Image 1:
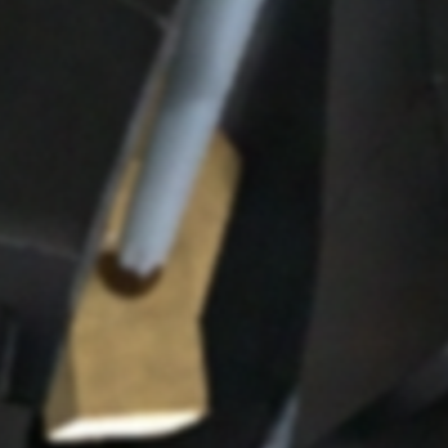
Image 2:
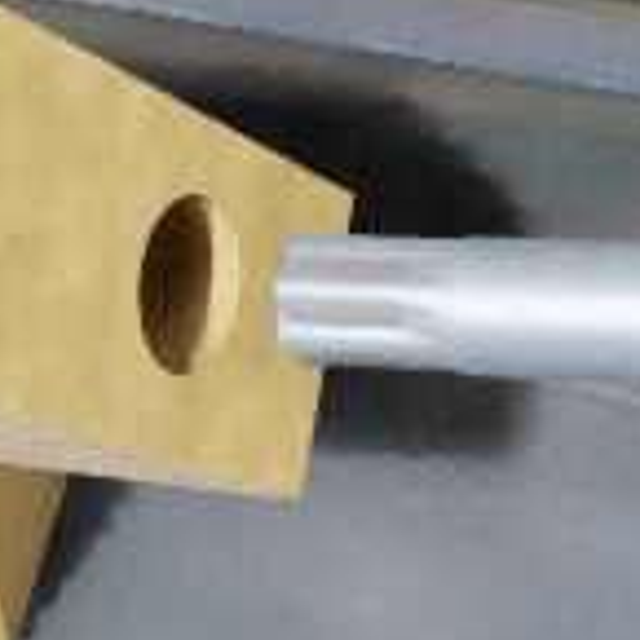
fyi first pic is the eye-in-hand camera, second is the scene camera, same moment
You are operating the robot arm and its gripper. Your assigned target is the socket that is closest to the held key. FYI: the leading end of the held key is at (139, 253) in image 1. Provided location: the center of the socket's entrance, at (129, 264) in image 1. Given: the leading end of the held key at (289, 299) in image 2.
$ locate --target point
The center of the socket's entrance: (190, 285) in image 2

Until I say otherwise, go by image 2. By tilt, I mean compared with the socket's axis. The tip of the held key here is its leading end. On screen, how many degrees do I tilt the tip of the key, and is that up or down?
2.2°, up
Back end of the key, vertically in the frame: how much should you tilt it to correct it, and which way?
2.2°, down
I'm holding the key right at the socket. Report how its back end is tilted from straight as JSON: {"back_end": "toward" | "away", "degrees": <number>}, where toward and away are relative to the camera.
{"back_end": "away", "degrees": 11.8}
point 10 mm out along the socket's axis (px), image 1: (142, 252)
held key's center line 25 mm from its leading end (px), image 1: (161, 188)
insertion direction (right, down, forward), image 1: [-0.31, 0.41, 0.86]
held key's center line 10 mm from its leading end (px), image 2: (441, 305)
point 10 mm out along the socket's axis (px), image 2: (324, 296)
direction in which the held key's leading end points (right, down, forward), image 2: [-0.96, -0.02, 0.27]
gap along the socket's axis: 7 mm
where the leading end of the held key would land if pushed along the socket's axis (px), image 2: (193, 291)
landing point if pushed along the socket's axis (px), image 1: (130, 261)
